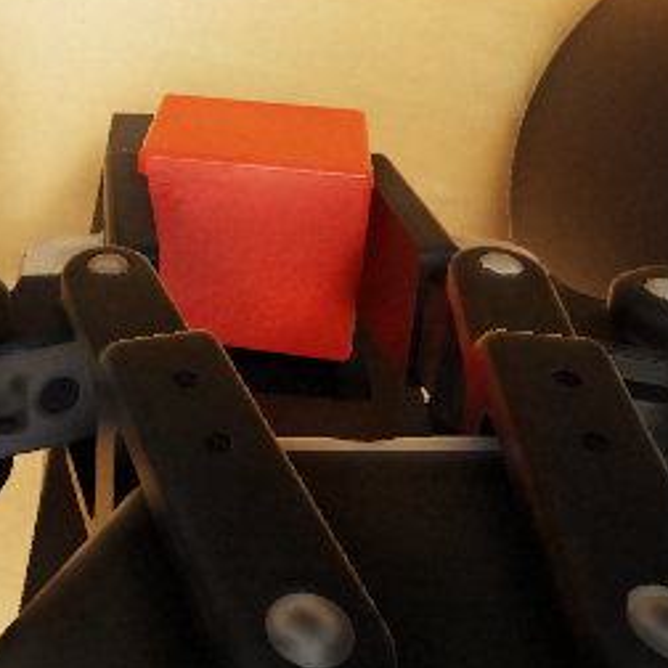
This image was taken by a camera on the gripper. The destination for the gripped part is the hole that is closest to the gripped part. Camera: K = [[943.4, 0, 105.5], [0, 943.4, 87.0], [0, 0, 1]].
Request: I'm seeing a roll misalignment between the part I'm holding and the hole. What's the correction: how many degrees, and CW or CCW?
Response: 7° CCW
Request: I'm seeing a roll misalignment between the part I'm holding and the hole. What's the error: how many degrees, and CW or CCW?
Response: 7° CW
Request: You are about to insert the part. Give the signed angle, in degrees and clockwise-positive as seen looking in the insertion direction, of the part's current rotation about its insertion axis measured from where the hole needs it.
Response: +7°
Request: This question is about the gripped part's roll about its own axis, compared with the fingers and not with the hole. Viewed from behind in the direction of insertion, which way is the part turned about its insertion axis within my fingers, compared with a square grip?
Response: Clockwise
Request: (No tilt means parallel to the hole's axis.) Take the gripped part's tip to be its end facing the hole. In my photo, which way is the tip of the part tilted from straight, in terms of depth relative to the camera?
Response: Toward the camera
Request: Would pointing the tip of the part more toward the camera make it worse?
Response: Yes
